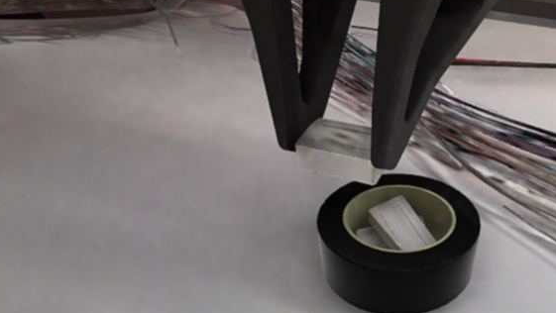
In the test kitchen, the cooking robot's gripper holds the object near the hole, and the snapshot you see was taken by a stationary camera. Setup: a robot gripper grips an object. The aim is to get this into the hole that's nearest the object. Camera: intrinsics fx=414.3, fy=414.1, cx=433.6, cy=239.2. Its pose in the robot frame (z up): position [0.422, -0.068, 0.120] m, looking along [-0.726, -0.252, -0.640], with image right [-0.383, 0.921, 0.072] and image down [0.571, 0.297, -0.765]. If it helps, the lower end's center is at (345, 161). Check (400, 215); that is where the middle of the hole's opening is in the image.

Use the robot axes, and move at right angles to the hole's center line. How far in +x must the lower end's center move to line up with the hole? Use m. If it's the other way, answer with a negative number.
-0.0061

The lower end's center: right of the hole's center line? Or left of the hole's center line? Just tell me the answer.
left

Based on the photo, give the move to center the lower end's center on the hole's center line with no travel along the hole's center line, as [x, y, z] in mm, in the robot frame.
[-6.1, 17.1, 0.0]

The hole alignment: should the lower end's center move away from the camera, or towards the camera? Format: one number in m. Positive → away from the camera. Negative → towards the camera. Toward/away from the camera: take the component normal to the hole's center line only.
-0.0032

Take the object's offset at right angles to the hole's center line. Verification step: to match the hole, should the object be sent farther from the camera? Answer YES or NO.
NO

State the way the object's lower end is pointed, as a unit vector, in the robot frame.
[-0.01, 0.01, -1.00]

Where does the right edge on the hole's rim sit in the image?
(452, 214)

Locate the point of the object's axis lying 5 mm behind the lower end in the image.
(343, 147)

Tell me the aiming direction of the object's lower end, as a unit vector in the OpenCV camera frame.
[-0.06, 0.76, 0.64]

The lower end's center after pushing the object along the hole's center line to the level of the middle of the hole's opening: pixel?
(348, 210)
